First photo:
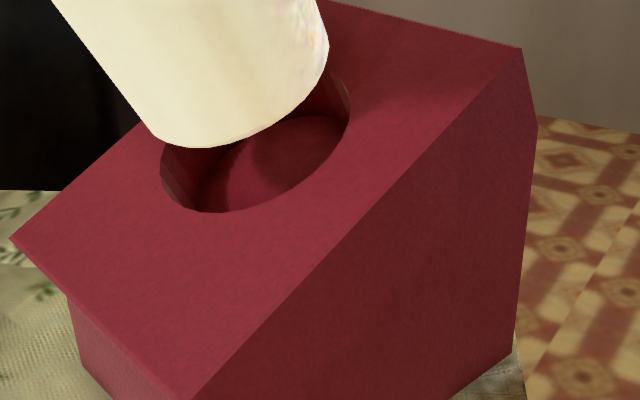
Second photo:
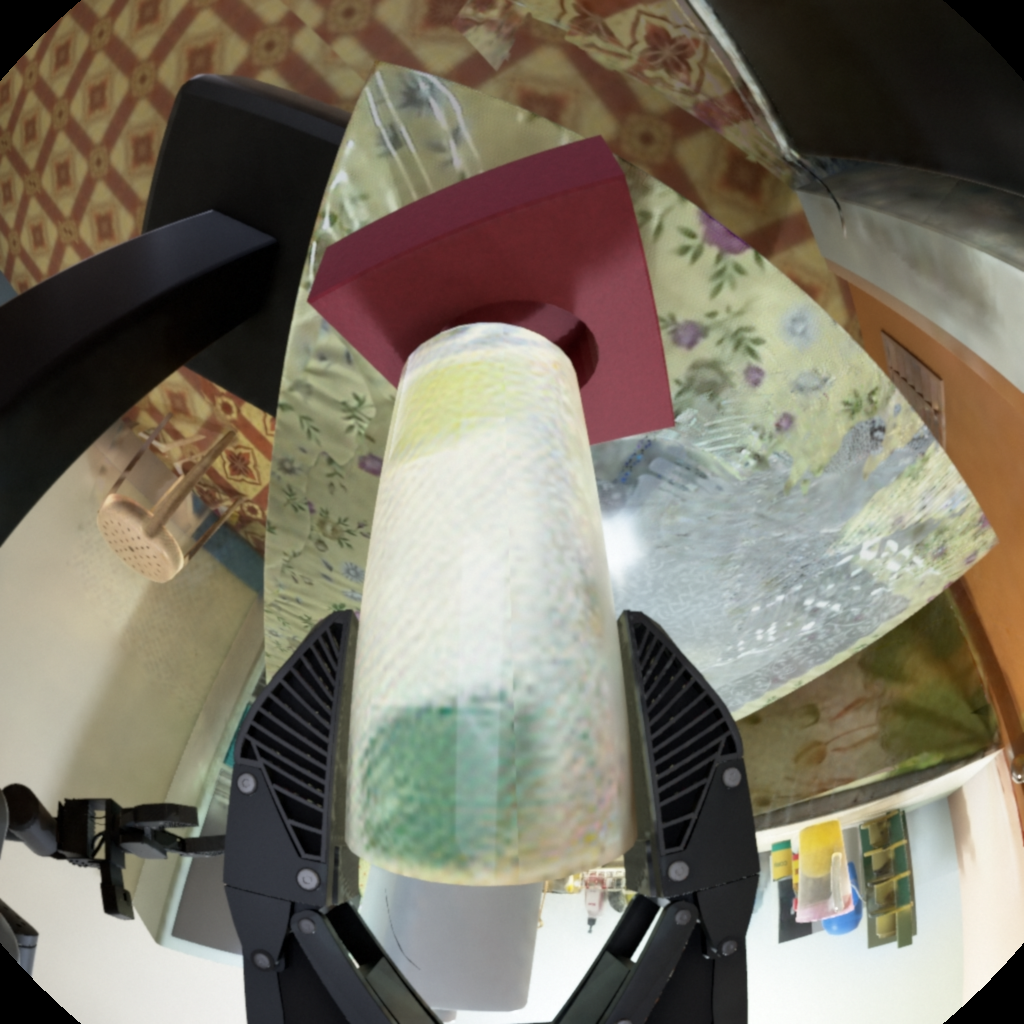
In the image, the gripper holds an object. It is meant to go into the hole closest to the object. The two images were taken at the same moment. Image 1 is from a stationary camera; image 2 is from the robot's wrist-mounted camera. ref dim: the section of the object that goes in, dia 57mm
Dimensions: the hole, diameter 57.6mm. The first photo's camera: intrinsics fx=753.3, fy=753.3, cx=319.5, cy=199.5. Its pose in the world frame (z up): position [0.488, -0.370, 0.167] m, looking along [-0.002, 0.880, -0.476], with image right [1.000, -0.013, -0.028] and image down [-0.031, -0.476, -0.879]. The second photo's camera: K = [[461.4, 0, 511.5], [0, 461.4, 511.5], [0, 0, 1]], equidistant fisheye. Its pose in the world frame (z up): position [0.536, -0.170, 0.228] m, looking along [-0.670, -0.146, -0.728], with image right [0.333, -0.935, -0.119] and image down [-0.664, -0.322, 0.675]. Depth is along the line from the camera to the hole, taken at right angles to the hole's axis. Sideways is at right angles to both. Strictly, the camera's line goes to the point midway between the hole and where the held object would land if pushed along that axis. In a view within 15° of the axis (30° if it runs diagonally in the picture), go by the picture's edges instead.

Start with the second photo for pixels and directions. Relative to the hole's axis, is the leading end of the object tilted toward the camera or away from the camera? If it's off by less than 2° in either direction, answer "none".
none

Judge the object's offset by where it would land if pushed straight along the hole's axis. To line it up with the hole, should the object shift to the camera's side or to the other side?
the other side

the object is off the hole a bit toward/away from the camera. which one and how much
toward, 3.8 mm

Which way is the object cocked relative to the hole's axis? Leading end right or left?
right

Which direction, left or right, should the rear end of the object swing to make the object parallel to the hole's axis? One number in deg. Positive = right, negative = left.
2

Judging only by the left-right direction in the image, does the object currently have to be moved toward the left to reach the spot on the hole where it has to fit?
No

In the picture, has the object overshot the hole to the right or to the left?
It has overshot to the left.

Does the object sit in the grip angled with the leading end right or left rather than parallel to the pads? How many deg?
0°
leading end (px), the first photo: (239, 83)
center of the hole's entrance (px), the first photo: (252, 132)
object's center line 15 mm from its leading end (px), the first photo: (215, 39)
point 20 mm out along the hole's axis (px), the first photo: (220, 78)
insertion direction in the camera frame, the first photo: [0.35, 0.64, 0.68]
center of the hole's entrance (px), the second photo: (514, 364)
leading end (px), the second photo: (488, 381)
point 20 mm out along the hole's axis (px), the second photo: (517, 411)
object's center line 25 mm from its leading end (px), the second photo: (487, 447)
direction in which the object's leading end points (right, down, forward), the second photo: [-0.02, -0.91, 0.41]
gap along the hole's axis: 10.4 mm
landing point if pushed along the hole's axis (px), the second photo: (487, 358)
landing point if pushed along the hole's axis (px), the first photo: (254, 110)
